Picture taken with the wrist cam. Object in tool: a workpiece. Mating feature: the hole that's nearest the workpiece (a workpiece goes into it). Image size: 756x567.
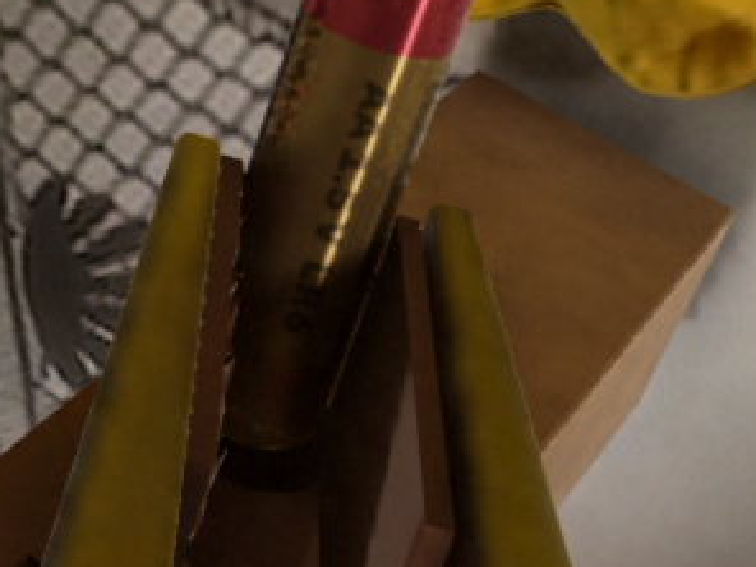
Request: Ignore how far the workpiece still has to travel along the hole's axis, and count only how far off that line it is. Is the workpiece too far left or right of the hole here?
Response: left

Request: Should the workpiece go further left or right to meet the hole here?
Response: right

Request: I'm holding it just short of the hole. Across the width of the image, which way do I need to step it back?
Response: To the right.

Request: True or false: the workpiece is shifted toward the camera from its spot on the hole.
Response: True

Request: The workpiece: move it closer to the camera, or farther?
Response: Farther

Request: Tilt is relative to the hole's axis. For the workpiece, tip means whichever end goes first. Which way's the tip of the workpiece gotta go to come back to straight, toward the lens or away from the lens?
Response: Away
